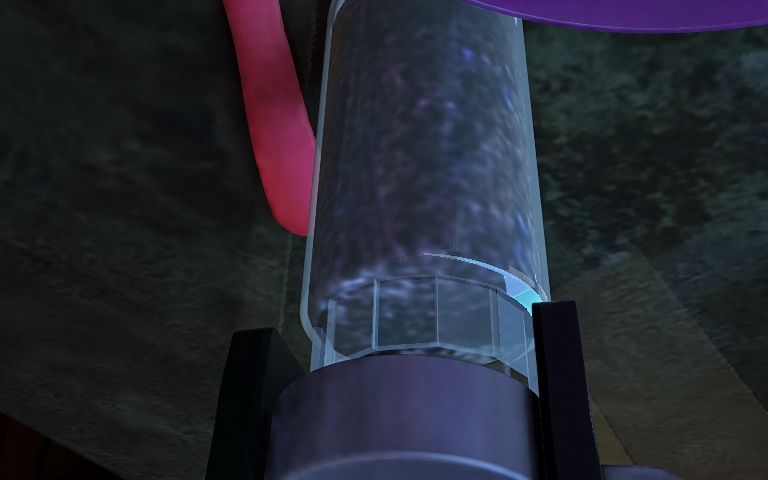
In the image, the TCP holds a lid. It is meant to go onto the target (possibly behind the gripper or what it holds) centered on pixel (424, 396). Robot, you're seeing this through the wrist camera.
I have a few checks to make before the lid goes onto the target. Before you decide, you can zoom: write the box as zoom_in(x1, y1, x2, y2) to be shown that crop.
zoom_in(210, 30, 660, 480)
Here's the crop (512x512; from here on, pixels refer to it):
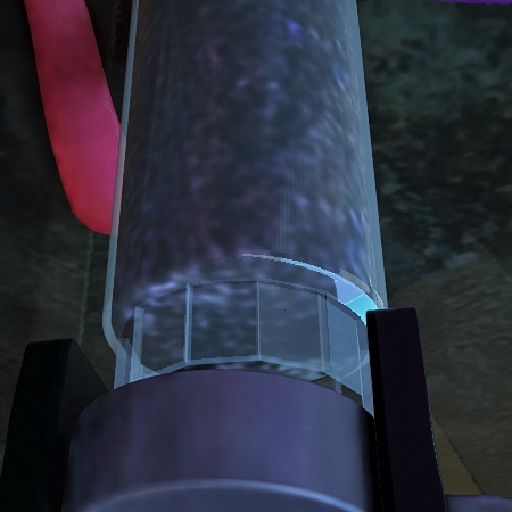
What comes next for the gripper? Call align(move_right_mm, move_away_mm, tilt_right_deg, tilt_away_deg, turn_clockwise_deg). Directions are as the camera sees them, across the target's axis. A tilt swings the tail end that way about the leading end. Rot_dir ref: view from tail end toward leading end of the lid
align(2.3, 0.4, 1, 4, 0)
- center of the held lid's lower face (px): (227, 448)
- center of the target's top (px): (244, 417)
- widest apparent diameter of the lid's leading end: 314 px
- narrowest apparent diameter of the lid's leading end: 142 px
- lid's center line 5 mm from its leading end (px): (226, 482)
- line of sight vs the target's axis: 66°
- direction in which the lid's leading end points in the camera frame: [0.04, -0.78, 0.62]
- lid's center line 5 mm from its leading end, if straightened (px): (227, 483)
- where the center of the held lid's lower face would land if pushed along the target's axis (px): (228, 415)
